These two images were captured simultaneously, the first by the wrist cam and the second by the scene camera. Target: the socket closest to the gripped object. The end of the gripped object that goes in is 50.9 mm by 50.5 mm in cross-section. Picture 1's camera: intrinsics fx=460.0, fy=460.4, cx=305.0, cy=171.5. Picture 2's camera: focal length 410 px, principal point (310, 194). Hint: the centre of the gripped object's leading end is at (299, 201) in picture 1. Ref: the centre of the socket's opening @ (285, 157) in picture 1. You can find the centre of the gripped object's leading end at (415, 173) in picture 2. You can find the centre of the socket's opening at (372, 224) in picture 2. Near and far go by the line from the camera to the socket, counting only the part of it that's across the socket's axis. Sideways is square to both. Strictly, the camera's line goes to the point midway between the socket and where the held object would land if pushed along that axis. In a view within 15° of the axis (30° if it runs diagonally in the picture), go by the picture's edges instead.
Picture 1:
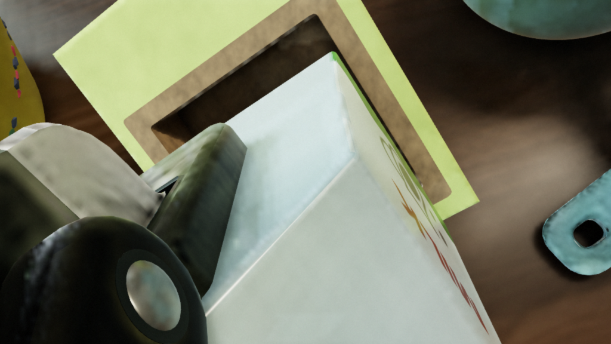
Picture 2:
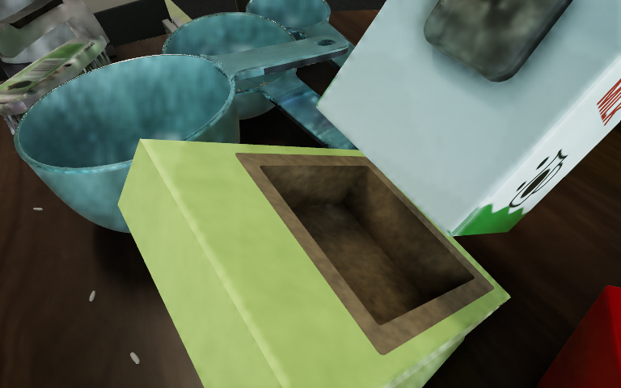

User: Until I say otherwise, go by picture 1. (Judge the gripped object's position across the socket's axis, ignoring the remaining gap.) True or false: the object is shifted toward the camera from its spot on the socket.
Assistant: False
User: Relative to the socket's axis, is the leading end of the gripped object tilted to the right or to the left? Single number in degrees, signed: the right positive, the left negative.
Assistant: -7
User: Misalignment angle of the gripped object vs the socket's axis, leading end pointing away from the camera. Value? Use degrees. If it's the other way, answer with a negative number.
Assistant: -3
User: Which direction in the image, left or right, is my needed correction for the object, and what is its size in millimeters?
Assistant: Left, 7.3 mm
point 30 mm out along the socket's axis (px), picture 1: (263, 201)
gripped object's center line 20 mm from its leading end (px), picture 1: (297, 250)
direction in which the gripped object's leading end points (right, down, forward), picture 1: [0.01, -0.42, 0.91]
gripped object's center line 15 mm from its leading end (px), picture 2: (450, 132)
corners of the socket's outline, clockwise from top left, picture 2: (257, 165), (368, 165), (475, 278), (379, 326)
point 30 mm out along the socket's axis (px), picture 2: (435, 144)
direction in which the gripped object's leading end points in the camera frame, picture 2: [-0.54, 0.75, 0.38]
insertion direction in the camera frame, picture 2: [-0.48, 0.73, 0.49]
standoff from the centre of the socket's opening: 0.0178 m
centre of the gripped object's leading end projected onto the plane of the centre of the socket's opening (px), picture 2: (381, 216)
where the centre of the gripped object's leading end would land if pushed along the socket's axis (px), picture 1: (308, 175)
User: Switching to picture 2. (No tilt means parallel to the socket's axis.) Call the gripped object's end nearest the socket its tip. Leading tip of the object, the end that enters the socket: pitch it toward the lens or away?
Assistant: Away
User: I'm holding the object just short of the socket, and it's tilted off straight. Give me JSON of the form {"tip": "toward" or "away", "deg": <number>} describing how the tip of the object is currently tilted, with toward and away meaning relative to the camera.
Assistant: {"tip": "toward", "deg": 8}
